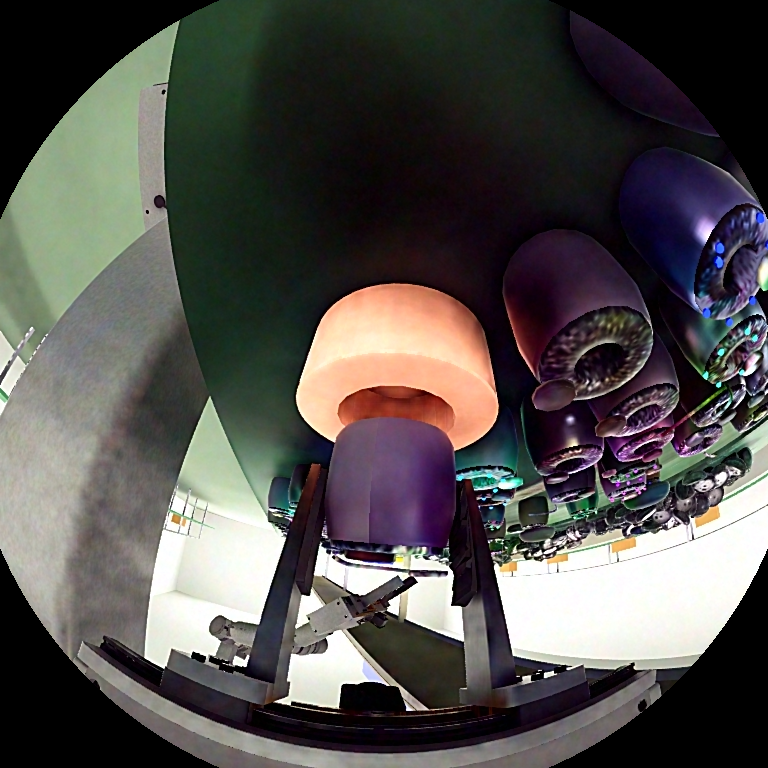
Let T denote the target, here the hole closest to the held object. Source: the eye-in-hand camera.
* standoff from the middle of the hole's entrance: 10.5 mm

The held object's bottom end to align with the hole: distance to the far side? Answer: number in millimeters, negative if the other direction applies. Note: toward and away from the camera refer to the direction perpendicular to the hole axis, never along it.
-0.6
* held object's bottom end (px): [394, 442]

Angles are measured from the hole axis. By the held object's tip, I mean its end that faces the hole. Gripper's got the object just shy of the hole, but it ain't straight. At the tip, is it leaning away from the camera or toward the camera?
Toward

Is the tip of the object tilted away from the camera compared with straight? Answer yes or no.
no
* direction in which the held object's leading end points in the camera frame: [0.08, -0.83, 0.55]
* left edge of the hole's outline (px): [337, 415]
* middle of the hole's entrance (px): [396, 420]
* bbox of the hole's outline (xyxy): [337, 385, 455, 444]
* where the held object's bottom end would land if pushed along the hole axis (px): [396, 421]
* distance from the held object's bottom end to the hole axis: 0.6 mm
